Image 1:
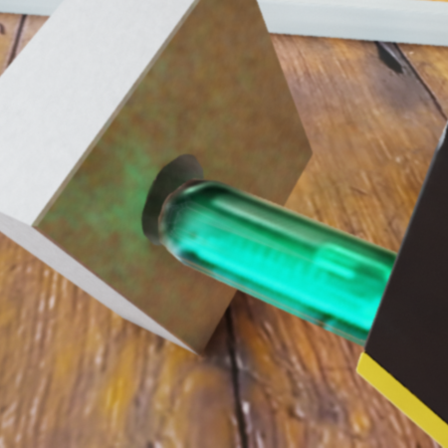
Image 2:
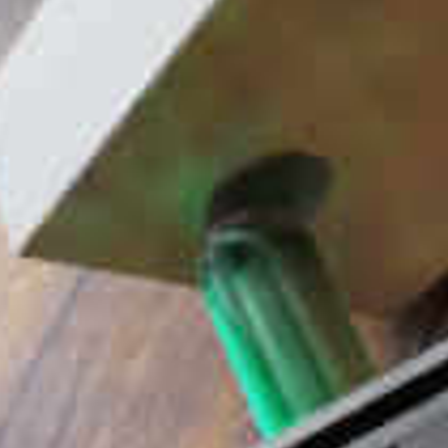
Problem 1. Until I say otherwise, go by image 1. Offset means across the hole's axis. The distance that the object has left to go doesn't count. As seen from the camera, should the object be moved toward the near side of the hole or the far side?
far

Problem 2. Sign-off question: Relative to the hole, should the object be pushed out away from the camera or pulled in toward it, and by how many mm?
Out away from the camera, 5.8 mm

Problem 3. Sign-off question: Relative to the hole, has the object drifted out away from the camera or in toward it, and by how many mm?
In toward the camera, 5.8 mm

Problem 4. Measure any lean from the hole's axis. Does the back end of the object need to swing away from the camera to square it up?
No

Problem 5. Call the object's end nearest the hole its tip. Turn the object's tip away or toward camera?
away

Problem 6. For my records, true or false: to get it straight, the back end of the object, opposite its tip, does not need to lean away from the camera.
True

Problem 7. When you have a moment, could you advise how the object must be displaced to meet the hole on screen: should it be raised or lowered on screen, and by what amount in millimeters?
Raised, 2.1 mm

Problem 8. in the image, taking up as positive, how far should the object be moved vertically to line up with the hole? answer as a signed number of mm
+2.1 mm
